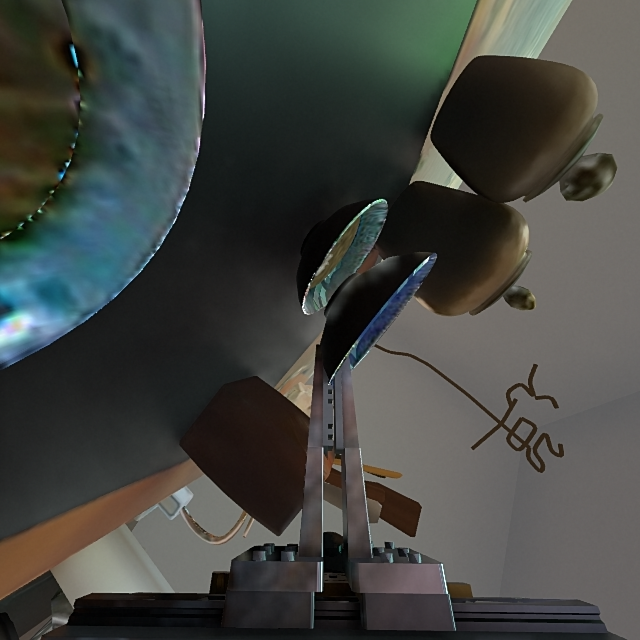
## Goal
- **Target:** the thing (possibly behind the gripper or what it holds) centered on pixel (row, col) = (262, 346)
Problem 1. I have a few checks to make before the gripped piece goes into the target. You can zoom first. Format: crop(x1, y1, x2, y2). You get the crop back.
crop(80, 140, 390, 450)
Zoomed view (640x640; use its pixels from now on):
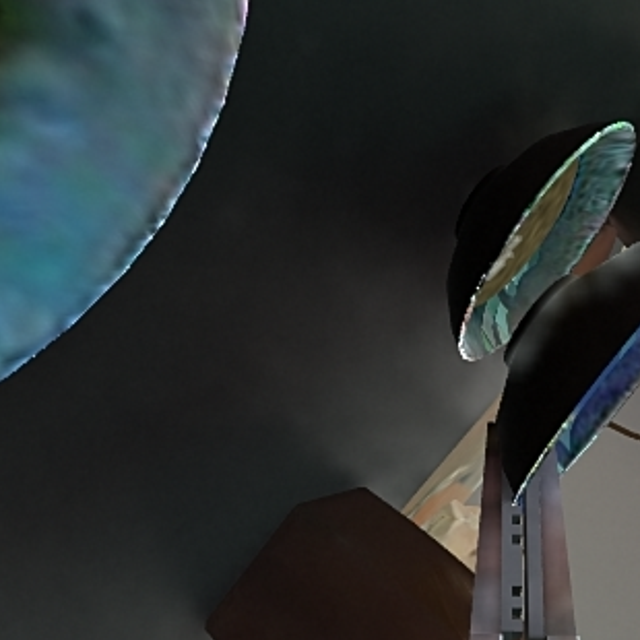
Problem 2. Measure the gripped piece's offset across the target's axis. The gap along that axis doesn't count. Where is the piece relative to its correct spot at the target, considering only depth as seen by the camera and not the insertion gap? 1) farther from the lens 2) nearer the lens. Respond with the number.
2
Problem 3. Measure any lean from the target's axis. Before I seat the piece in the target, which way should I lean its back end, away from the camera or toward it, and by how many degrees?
Away from the camera, by 4 degrees.
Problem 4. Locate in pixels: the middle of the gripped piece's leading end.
(540, 320)
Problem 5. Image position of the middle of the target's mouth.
(550, 253)
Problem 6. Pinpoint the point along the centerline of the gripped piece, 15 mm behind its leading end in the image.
(585, 355)
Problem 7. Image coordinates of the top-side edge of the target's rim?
(631, 141)
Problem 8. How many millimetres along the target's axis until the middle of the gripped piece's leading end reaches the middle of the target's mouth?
16.3 mm
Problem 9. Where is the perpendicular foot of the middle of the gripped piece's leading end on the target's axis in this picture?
(592, 283)
